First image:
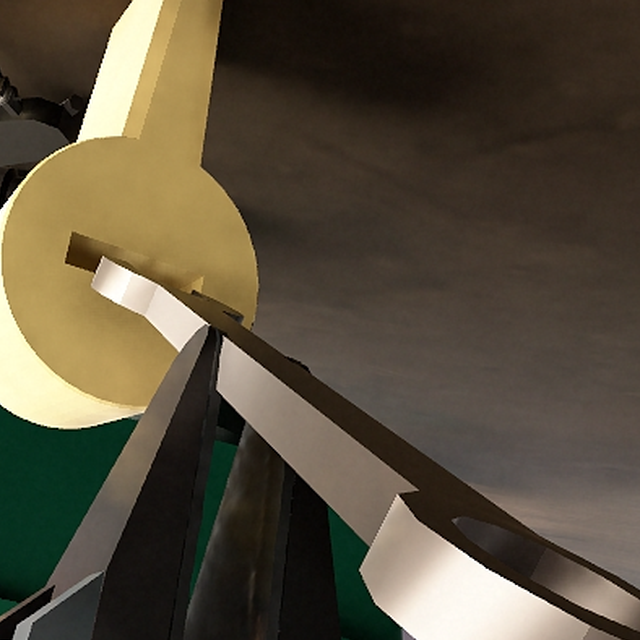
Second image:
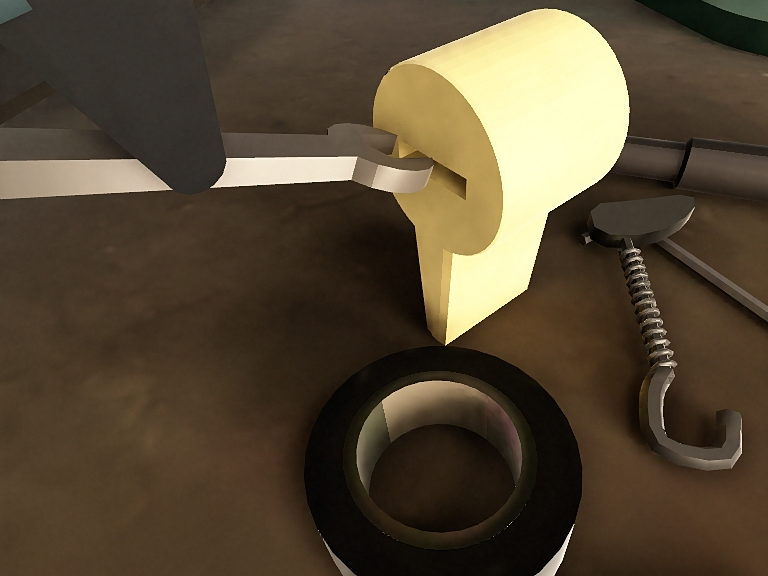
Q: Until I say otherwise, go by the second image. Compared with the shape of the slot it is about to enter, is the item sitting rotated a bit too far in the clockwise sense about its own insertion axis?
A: Yes
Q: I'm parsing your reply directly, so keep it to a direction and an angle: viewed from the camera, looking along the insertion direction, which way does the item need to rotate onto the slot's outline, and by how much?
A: counterclockwise 5°
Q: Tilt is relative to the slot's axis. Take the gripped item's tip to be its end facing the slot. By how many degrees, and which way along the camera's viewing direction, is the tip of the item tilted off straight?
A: 19° away from the camera
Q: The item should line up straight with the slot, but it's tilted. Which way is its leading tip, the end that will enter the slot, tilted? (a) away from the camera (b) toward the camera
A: a
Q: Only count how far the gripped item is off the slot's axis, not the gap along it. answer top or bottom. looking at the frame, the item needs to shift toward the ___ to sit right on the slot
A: bottom
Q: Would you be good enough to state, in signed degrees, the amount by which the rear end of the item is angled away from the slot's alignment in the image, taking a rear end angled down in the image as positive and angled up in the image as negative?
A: -16°
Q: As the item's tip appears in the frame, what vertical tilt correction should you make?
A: Tip tilted up
